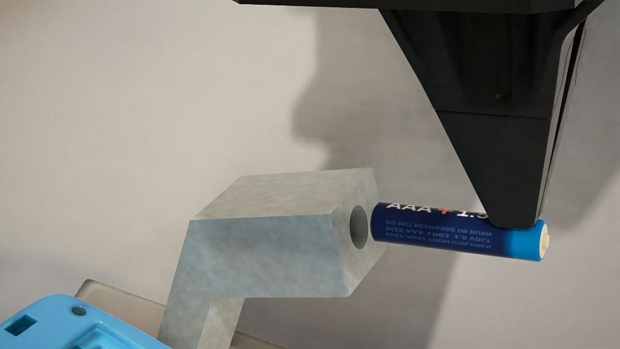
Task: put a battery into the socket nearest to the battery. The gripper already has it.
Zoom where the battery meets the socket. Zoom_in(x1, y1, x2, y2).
zoom_in(330, 119, 560, 349)
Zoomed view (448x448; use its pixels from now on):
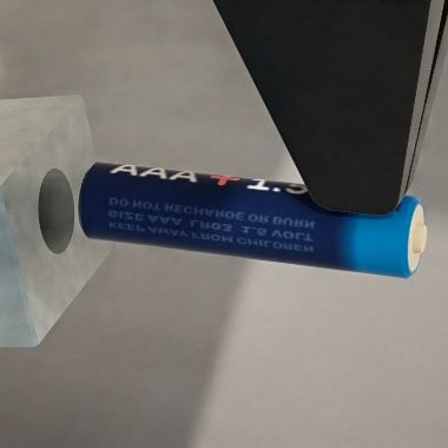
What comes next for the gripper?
Swing the battery's tail end 8° toward the top of the picture and 4° to the near side, pivoting on its leading end. Move the battery 1 mm toward the bottom of the picture and 1 mm to the far side. Then guide it straight in.
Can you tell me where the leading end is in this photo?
(90, 199)
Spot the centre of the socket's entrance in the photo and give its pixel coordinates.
(56, 211)
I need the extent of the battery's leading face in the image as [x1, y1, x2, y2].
[76, 160, 104, 238]
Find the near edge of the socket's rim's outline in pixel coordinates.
(38, 212)
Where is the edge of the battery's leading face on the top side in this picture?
(94, 160)
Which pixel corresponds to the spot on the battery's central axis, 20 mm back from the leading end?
(228, 215)
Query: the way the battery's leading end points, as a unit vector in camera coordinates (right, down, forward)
[-0.91, -0.09, 0.41]
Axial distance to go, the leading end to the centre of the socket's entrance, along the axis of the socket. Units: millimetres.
6 mm
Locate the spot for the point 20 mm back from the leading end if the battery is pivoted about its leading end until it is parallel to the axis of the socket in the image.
(225, 194)
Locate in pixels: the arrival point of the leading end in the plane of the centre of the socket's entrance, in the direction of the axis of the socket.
(54, 201)
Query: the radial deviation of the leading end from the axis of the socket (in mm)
2
